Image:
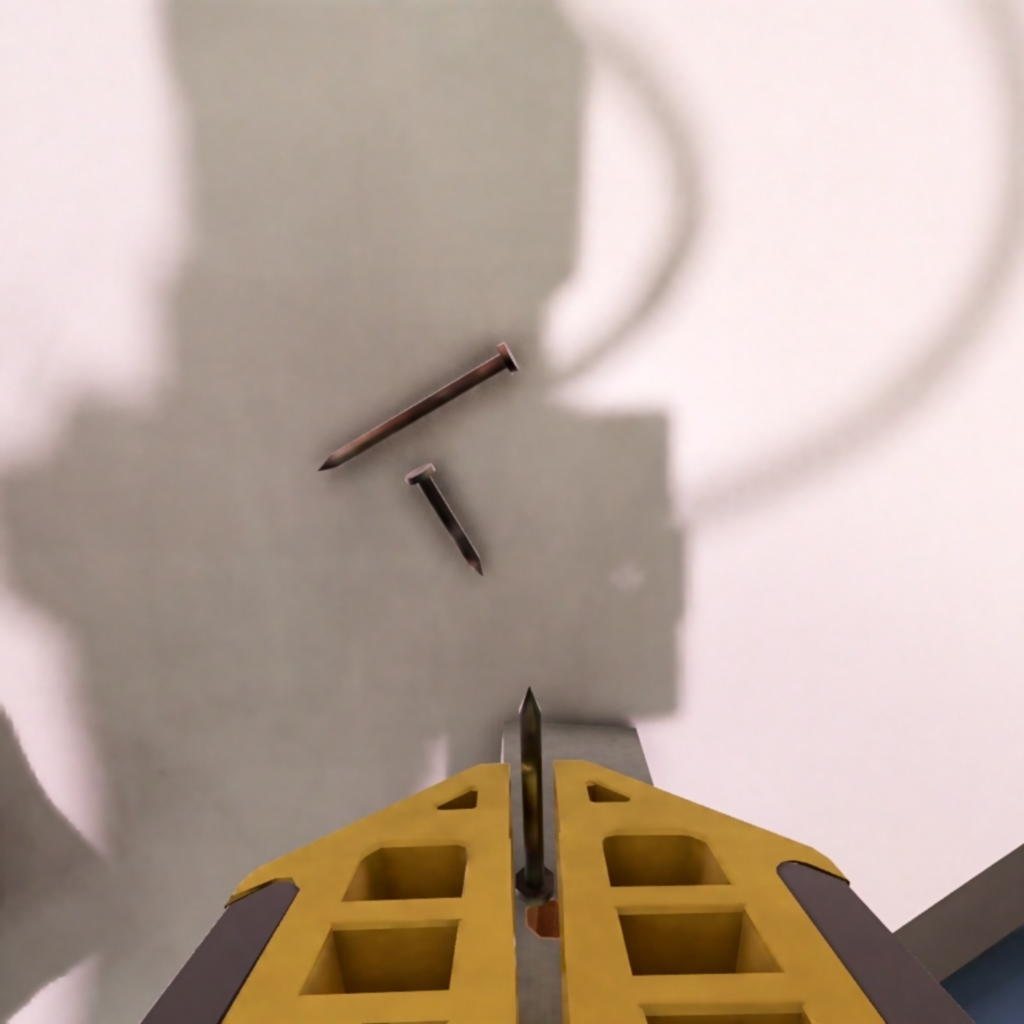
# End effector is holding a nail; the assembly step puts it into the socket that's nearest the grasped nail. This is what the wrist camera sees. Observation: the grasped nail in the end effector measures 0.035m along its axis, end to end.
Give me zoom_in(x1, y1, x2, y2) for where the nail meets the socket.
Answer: zoom_in(320, 624, 720, 1024)
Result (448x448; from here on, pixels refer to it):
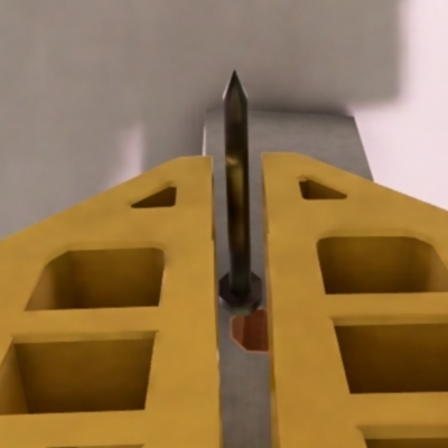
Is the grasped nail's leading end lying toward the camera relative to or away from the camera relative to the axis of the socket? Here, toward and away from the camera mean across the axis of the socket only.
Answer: Toward
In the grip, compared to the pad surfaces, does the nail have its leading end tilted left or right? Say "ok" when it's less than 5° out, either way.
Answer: ok
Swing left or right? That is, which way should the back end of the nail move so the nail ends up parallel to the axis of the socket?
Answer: Right
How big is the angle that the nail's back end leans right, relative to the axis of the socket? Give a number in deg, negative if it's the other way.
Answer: -5
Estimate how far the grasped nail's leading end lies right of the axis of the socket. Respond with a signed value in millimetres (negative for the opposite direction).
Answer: -2
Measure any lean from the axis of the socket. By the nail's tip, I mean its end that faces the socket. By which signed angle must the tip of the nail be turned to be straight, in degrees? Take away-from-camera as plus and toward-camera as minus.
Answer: -5°
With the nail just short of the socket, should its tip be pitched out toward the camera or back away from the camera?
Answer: Out toward the camera
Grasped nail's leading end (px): (240, 296)
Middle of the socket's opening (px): (255, 329)
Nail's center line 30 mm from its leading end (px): (235, 104)
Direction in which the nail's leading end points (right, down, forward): [0.03, 0.94, 0.35]
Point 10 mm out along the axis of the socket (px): (261, 269)
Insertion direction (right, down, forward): [-0.06, 0.96, 0.28]
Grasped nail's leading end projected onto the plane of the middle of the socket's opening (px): (236, 339)
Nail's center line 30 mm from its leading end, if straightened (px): (258, 93)
